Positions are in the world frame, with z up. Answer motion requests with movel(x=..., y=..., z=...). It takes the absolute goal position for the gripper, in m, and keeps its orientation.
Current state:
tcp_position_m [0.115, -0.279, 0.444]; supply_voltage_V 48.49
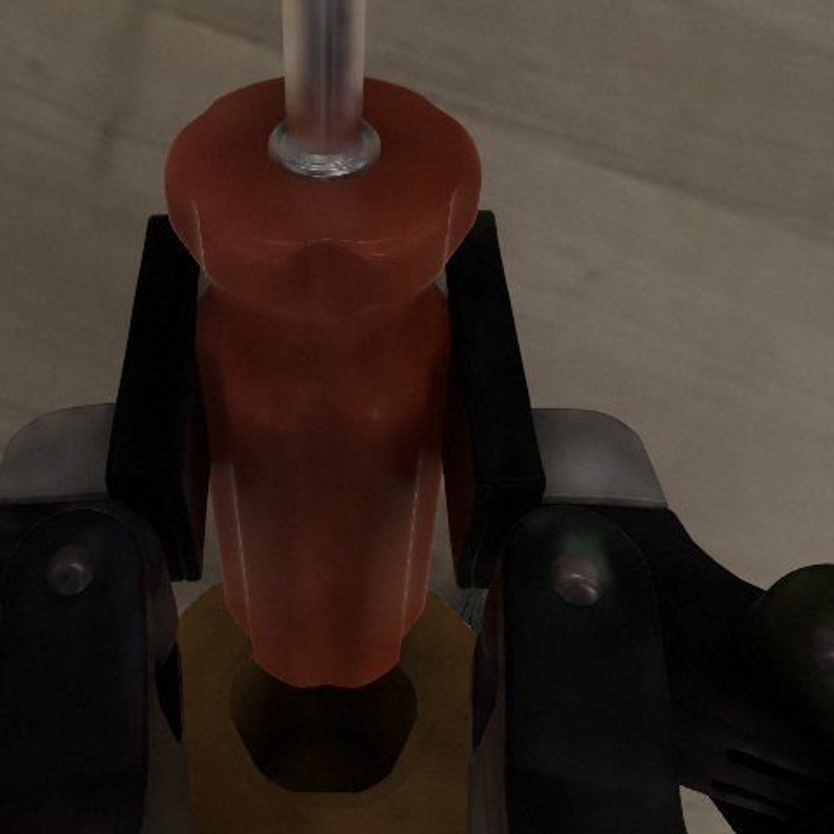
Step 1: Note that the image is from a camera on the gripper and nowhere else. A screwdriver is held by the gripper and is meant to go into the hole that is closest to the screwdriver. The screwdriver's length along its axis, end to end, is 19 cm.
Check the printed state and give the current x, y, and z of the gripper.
[0.115, -0.279, 0.444]

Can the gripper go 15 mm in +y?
movel(x=0.115, y=-0.264, z=0.444)
